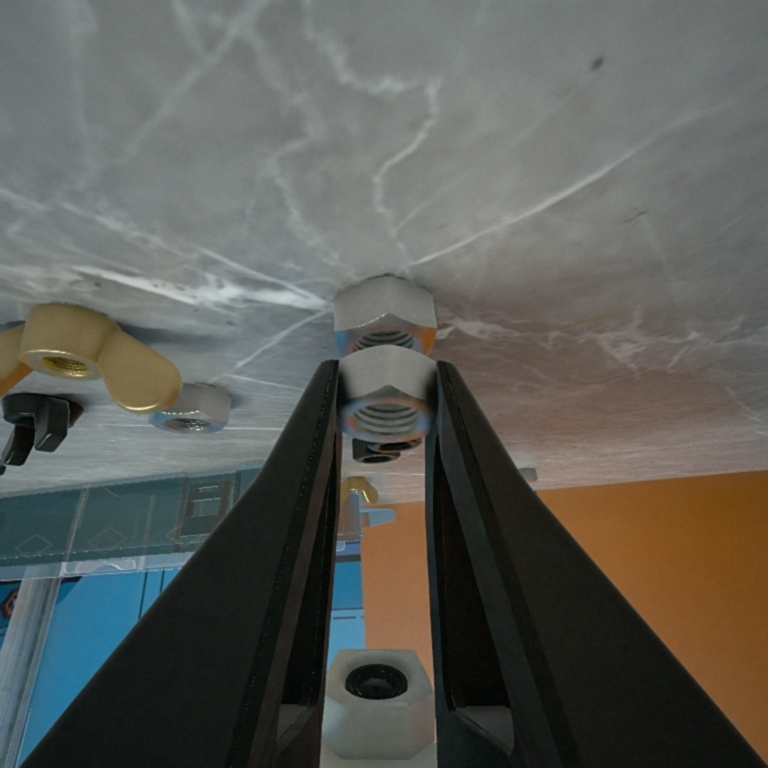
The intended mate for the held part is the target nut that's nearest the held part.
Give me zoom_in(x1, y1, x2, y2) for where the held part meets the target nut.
zoom_in(290, 290, 470, 470)
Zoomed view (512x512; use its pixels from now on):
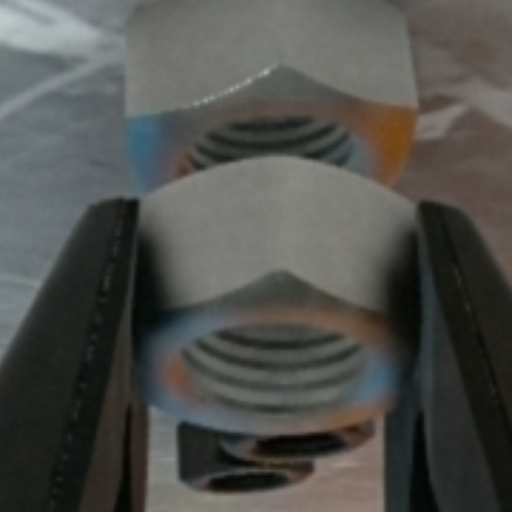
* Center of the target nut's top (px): (271, 169)
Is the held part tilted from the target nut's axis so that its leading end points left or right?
Right
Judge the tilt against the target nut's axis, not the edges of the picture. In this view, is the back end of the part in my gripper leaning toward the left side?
Yes
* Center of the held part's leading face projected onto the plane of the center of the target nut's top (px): (269, 170)
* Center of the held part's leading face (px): (275, 243)
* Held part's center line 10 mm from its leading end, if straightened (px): (285, 358)
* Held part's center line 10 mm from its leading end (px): (274, 351)
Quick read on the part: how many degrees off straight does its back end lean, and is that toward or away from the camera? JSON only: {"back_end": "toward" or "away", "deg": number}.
{"back_end": "toward", "deg": 9}
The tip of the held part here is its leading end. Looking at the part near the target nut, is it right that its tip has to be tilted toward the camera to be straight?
Yes
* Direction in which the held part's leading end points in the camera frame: [0.01, -0.84, 0.54]
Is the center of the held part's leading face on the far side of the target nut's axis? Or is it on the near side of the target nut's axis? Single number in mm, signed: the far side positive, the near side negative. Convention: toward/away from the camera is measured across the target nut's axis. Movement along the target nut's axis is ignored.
+0.1
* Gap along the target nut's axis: 6.9 mm
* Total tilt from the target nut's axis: 10 degrees
